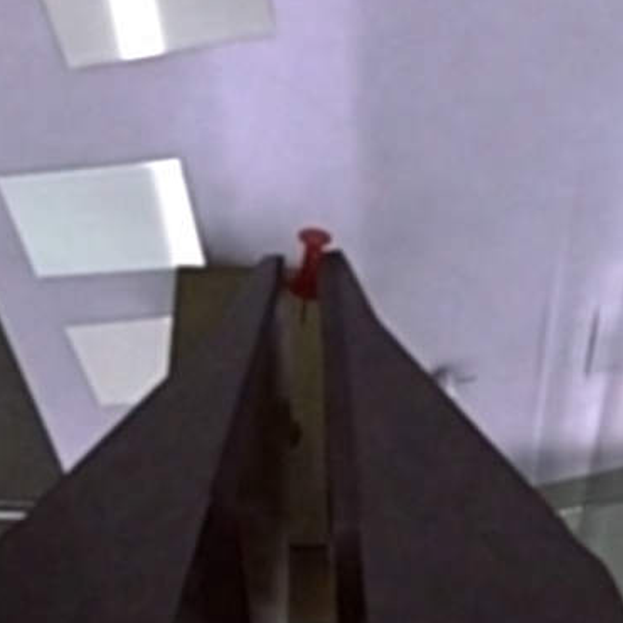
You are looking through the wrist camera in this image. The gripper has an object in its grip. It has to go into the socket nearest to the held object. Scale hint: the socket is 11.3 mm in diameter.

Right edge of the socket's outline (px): [302, 434]
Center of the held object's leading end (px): [302, 326]
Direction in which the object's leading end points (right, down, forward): [-0.08, 0.91, 0.40]

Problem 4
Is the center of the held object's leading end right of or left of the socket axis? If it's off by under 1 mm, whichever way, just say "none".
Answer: Right

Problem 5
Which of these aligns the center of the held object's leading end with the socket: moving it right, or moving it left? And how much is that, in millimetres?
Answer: Left, 2.0 mm

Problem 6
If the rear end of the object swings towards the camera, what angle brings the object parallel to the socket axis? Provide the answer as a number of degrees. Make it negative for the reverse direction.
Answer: 5

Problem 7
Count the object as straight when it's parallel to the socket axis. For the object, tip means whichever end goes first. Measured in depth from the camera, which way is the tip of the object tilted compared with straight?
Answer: Toward the camera

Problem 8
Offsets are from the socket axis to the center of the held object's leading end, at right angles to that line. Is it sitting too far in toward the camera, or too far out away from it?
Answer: Too far out away from it

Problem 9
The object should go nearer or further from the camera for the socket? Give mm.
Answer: Nearer, 1.6 mm.
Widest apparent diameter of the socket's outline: 49 px
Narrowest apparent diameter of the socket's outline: 40 px
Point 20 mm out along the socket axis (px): [286, 368]
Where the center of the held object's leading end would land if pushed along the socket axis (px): [287, 426]
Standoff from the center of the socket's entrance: 31.0 mm
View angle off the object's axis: 54°
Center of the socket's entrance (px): [278, 430]
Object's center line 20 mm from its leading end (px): [313, 244]
